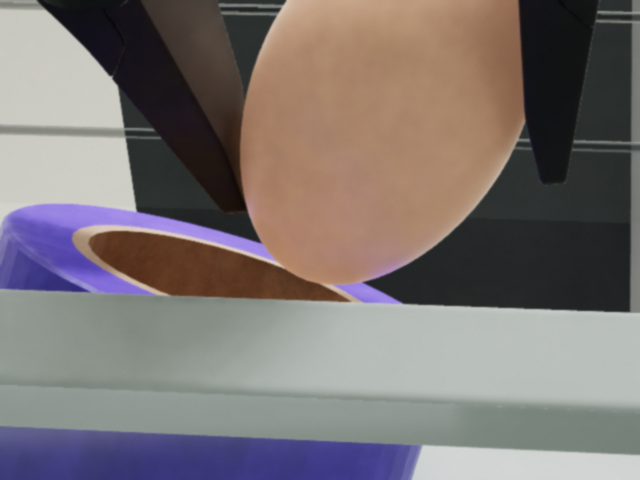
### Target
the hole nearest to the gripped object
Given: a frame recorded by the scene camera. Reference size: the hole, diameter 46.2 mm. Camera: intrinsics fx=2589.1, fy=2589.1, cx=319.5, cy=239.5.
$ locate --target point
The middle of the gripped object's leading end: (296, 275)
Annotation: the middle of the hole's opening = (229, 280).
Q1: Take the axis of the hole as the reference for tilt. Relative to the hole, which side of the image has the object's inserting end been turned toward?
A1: Left

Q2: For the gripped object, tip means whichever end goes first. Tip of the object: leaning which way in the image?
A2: Left

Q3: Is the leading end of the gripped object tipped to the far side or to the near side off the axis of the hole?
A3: near side

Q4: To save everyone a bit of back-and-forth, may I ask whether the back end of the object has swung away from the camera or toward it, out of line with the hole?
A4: Away

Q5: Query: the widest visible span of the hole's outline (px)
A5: 291 px

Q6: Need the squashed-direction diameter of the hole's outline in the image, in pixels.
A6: 62 px

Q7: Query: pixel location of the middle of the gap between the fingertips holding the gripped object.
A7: (405, 179)

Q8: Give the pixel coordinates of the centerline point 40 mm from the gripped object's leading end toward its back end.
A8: (411, 50)

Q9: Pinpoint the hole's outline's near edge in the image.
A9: (218, 312)

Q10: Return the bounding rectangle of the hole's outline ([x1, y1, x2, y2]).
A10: [88, 231, 368, 334]

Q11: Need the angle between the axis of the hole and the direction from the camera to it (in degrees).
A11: 78°

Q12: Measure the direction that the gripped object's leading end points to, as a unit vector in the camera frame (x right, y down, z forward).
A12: [-0.45, 0.89, 0.05]

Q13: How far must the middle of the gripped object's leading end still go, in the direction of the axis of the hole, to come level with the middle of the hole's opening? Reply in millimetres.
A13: 3.8 mm

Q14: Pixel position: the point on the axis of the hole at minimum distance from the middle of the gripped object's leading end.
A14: (236, 258)

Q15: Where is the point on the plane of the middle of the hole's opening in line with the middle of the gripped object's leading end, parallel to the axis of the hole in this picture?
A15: (290, 298)
